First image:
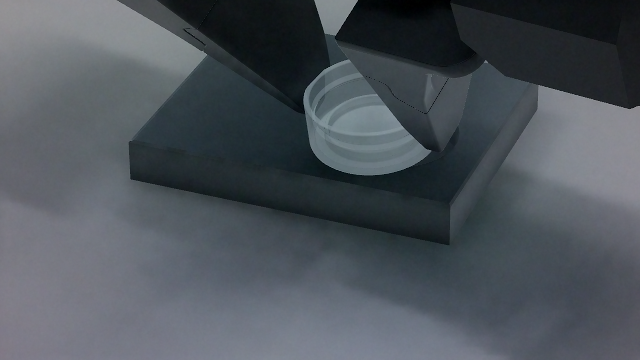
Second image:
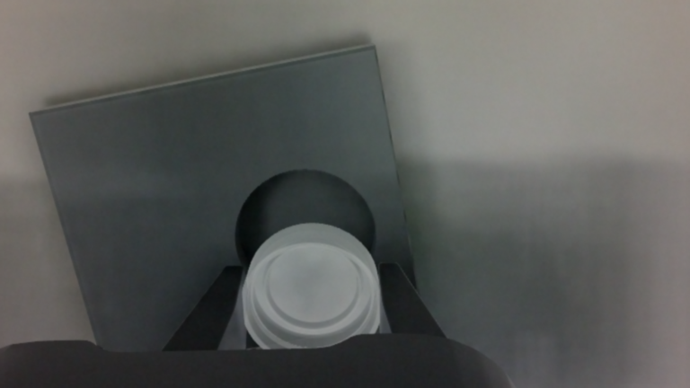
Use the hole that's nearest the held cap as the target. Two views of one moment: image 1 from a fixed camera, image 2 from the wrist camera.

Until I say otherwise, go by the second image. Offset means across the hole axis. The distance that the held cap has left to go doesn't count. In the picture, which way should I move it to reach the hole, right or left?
left
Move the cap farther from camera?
No
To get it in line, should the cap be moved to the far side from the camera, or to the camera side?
To the camera side, 9 mm.
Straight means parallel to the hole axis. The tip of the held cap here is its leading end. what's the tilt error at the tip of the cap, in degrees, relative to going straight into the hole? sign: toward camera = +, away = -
+8°
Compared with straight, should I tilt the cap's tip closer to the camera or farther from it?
Farther from the camera.
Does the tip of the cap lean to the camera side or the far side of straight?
It leans to the camera side, by 8°.
